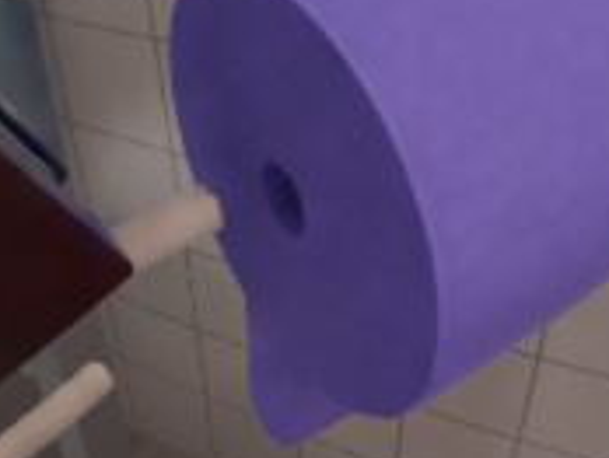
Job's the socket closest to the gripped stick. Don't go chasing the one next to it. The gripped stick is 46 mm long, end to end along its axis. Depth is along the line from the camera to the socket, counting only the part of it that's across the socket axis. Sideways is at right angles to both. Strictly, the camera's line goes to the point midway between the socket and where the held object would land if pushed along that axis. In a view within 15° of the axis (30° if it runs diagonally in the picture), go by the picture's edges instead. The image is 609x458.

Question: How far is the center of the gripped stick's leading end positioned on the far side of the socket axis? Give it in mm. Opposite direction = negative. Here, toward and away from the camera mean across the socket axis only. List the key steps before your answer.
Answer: Leading end at [214, 205], socket at [282, 199]
Gap along the axis ≈ 5.1 mm
Pushed straight in, it lands at [266, 182]
Its miss has a component of 8.3 px further from the camera
Scale that way ≈ 4.48 px/mm
Offset = 8.3 / 4.48 = 1.9 mm
=> +1.9
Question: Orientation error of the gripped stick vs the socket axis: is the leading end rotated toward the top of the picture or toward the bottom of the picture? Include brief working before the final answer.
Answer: Leading end at [214, 205]
10 mm back along its center line: [109, 257]
If it were straight, that would be at [107, 249]
The difference has a component of 8.2 px toward the bottom of the picture
At about 11.97 px/mm, that's 8.2 / 11.97 = 0.7 mm
Its back end leans asin(0.7 / 10) = 4° that way, so its leading end points toward the top of the picture
=> up
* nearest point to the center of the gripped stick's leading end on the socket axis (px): [229, 222]
